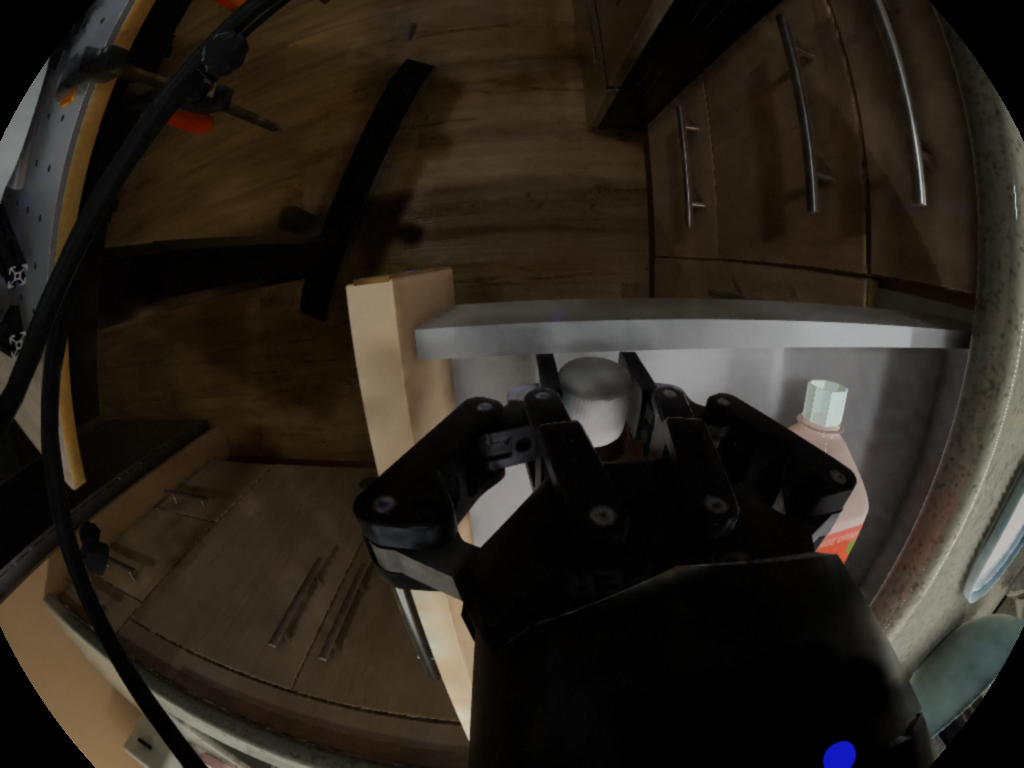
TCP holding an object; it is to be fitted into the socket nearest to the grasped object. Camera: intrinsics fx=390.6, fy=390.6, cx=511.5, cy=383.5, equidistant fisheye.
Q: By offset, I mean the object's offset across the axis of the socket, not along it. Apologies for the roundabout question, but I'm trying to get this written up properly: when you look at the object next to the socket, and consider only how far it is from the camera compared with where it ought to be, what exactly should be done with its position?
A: Move it closer to the camera
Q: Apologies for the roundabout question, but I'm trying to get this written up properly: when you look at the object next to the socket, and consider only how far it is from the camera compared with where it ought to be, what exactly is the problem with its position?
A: It's too far from the camera
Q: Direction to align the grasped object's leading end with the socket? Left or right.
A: right
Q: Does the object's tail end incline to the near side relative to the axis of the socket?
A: no
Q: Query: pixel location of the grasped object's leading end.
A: [587, 421]
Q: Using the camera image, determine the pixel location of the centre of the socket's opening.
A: [593, 433]
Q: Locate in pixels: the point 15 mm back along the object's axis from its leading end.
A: [591, 392]
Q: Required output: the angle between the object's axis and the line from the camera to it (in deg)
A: 50°
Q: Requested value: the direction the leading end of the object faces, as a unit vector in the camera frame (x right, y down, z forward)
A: [0.02, 0.82, 0.58]
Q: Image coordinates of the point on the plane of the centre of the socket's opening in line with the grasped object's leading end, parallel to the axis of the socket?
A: [587, 426]
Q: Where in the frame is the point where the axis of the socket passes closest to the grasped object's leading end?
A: [593, 427]
